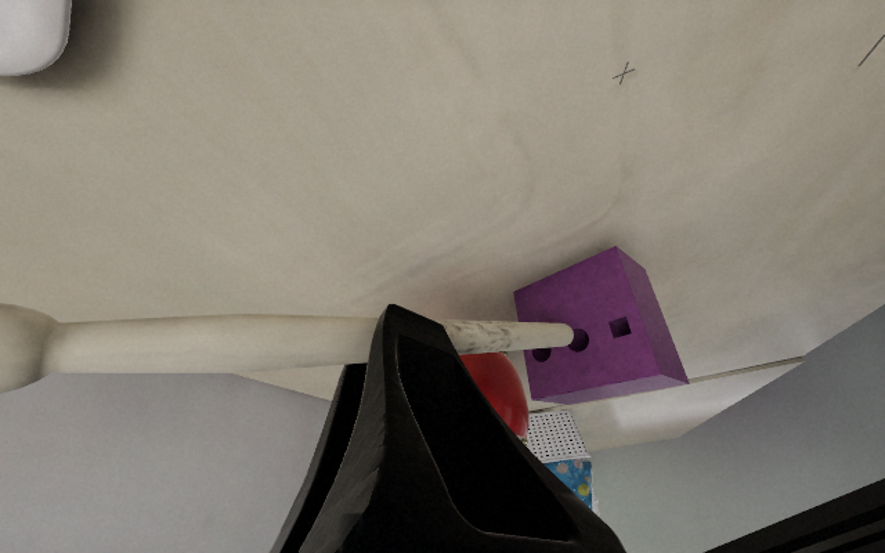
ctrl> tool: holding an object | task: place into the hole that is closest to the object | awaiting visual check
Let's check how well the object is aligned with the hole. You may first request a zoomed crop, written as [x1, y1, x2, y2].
[510, 260, 650, 400]
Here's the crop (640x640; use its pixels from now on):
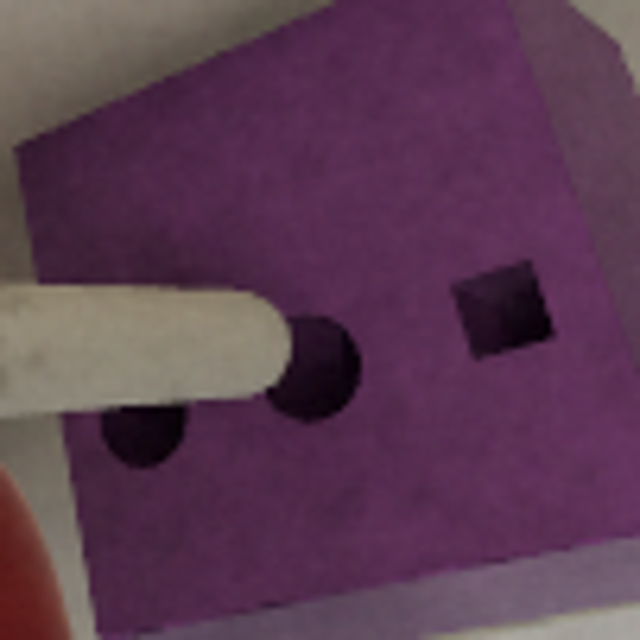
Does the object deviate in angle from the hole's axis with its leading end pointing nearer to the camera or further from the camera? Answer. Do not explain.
Further
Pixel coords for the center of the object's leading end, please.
(246, 343)
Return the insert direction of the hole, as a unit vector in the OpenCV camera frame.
[0.74, 0.29, 0.61]
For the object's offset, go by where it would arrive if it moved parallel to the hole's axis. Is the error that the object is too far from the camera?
No
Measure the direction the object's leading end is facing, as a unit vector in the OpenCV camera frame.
[0.67, 0.11, 0.73]
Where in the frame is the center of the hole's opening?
(308, 367)
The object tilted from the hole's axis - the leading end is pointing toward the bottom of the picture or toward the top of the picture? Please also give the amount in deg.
9° up
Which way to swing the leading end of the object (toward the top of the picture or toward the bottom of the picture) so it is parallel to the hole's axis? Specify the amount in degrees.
9° down
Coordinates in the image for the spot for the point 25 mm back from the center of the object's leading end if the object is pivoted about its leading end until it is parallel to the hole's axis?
(140, 305)
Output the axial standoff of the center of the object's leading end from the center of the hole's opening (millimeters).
24.6
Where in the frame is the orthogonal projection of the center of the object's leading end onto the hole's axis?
(217, 335)
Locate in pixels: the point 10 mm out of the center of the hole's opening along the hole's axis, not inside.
(273, 355)
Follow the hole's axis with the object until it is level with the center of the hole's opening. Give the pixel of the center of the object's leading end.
(336, 375)
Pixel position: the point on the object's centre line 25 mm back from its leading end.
(160, 345)
